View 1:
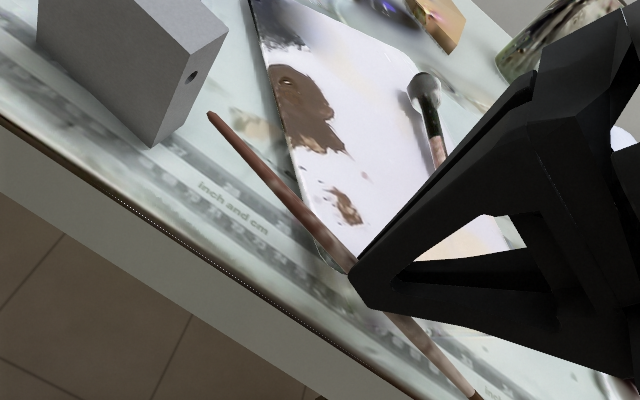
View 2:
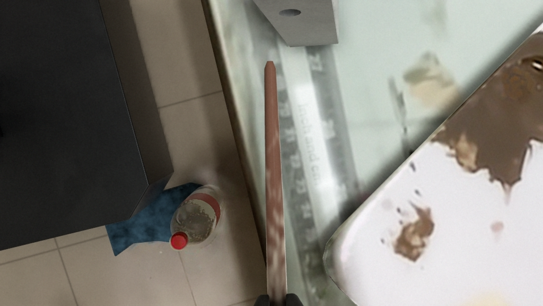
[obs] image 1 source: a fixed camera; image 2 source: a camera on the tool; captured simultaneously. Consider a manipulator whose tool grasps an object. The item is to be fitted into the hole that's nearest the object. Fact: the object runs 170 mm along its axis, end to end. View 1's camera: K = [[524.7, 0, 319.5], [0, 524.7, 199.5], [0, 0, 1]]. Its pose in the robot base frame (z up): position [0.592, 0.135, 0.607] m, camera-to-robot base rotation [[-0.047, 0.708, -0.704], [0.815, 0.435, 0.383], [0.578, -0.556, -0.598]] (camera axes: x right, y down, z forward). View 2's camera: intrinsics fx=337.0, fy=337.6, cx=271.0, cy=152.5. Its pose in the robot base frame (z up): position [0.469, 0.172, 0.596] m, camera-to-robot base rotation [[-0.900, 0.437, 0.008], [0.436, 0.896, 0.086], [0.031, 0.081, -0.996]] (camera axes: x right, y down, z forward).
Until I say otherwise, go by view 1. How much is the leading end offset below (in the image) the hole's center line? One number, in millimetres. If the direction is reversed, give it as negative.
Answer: +4.2
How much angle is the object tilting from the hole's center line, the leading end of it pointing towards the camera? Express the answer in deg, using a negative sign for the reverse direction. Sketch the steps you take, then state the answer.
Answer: If it were straight, the object would be seen about 78° from end-on
It's seen about 82° from end-on
Its tail end leans 82 - 78 = 4° farther from the camera, so its leading end points closer to the camera
Answer: +4
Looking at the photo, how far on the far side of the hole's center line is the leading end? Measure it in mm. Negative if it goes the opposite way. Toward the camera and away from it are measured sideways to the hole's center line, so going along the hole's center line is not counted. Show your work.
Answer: View 1: leading end at (208, 112), hole at (191, 77)
View 2: leading end at (269, 61), hole at (289, 12)
Let g be the gap along the axis, d the offset away from view 1's camera, and s the offset downward in view 1
s ≈ 4.2 mm
In view 1 it looks 10.6 mm out along the axis: 0.96 g + 0.27 d = 10.6
In view 2 it looks -5.5 mm across the axis (right is positive): 0.73 d - 0.68 s = -5.5
Solving: g = 12.1 mm, d = -3.6 mm
Answer: -3.6
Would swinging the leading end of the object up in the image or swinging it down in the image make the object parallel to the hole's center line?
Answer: down
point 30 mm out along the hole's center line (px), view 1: (259, 143)
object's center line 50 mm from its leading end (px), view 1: (316, 227)
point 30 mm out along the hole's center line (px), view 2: (291, 128)
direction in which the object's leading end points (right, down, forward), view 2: [-0.03, -0.99, -0.17]
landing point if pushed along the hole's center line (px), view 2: (268, 14)
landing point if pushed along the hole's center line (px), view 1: (179, 85)
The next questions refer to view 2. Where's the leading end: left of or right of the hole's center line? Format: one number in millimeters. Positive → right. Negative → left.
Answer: -5.5
